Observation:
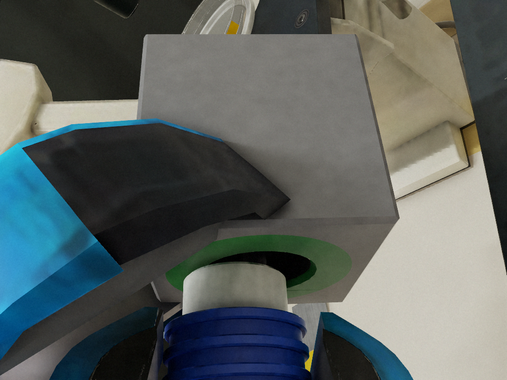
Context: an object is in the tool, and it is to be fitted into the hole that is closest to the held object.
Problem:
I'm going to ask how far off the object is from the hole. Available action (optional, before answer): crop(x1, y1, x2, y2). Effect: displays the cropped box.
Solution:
crop(90, 140, 330, 380)
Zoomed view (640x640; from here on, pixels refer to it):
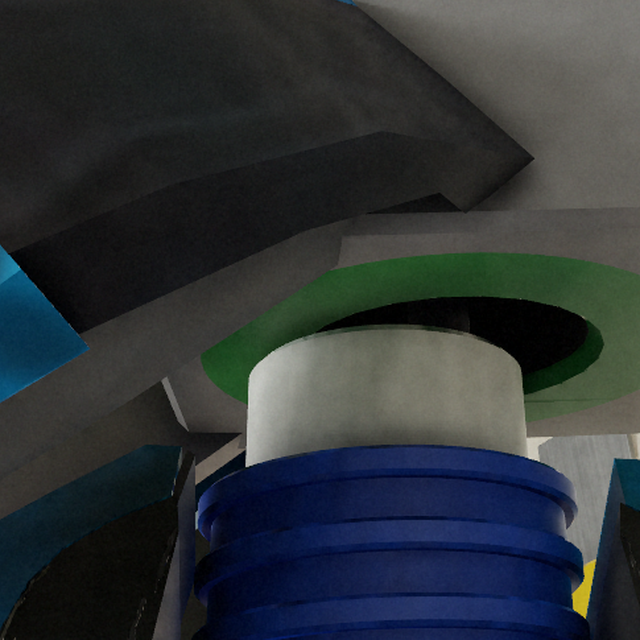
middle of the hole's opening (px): (448, 355)
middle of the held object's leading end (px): (385, 373)
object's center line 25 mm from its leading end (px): (390, 593)
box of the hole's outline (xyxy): [301, 297, 593, 402]
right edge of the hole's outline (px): (594, 345)
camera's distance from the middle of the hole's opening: 15.3 cm
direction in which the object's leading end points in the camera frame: [-0.04, -0.86, 0.52]
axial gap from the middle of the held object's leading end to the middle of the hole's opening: 1.3 mm
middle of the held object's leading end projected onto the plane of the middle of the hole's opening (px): (385, 363)
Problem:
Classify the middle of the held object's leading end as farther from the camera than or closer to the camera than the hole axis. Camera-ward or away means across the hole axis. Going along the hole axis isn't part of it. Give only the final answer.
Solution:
farther
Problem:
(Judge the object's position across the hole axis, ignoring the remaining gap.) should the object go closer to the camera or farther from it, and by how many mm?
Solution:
closer to the camera, 1.4 mm
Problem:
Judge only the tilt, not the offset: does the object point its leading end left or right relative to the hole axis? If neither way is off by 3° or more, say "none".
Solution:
none
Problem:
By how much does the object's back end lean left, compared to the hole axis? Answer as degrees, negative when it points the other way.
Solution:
+1
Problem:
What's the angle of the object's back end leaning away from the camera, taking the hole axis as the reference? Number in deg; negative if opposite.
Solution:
-1
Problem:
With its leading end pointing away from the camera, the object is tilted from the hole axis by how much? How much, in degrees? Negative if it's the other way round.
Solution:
+1
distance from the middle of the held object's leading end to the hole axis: 7.7 mm
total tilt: 2°
